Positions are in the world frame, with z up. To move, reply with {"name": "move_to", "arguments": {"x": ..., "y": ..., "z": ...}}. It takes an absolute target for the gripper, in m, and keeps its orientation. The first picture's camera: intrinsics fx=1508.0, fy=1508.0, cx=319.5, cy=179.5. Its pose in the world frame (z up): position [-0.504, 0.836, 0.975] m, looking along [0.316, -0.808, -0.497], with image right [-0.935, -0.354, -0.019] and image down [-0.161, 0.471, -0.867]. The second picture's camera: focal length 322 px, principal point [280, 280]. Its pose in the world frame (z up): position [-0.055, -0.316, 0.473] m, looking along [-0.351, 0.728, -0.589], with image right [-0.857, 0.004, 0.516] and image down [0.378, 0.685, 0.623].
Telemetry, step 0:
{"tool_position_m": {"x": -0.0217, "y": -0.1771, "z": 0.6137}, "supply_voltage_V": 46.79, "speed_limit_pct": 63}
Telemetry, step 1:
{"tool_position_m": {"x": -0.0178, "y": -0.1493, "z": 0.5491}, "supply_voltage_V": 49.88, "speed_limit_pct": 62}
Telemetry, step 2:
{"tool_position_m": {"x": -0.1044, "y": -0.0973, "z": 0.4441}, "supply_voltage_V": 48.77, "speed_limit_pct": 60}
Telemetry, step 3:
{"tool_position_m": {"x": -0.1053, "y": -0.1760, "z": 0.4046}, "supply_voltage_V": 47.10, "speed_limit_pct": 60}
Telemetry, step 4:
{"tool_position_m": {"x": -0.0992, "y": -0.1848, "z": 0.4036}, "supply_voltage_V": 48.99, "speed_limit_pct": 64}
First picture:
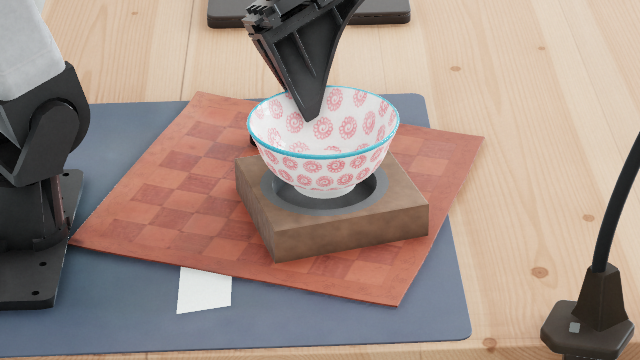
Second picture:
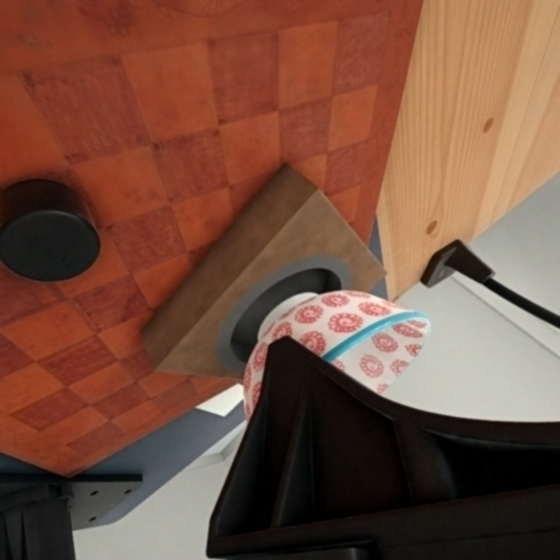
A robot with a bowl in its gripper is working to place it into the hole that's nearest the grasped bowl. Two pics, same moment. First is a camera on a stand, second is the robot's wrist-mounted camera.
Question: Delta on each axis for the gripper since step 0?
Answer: {"x": -0.0775, "y": -0.0077, "z": -0.2101}
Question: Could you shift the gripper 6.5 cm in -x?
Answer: {"name": "move_to", "arguments": {"x": -0.1642, "y": -0.1848, "z": 0.4036}}
